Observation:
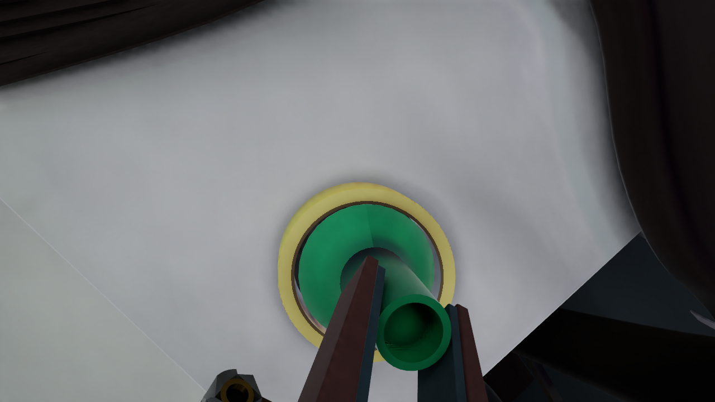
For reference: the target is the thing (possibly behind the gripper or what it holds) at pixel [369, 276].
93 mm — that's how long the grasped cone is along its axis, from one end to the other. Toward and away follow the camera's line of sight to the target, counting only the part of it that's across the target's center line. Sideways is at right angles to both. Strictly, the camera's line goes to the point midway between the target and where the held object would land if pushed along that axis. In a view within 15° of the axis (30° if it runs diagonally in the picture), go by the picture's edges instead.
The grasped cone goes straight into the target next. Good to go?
Not yet. Shift the grasped cone 4.6 mm farther from the camera. Then slide it straight in.
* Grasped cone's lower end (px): (366, 271)
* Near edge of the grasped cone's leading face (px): (334, 212)
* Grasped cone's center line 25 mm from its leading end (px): (374, 283)
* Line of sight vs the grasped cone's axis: 14.5 deg
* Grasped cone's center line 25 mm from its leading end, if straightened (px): (374, 285)
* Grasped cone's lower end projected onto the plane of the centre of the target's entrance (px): (365, 269)
